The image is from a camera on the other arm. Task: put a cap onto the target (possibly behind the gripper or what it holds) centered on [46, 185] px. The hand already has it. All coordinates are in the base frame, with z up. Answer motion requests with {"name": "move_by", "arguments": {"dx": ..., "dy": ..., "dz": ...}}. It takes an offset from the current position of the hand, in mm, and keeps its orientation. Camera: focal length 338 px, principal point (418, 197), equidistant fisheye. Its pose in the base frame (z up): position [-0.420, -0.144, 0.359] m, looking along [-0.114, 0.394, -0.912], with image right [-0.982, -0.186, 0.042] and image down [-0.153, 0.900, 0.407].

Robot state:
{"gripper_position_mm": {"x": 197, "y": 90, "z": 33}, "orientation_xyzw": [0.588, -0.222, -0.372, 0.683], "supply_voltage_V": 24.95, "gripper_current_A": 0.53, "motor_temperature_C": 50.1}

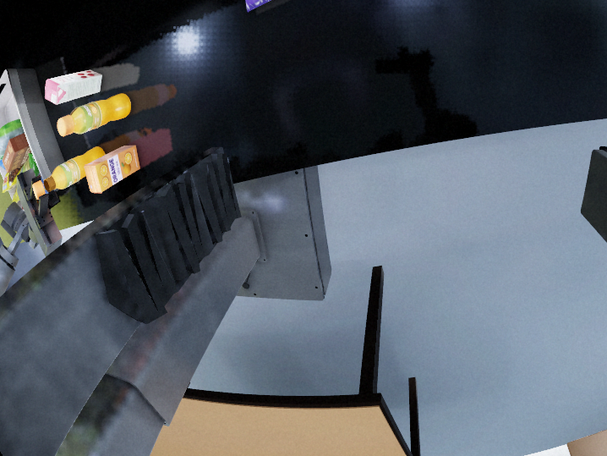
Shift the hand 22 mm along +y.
{"name": "move_by", "arguments": {"dx": 0, "dy": 22, "dz": 0}}
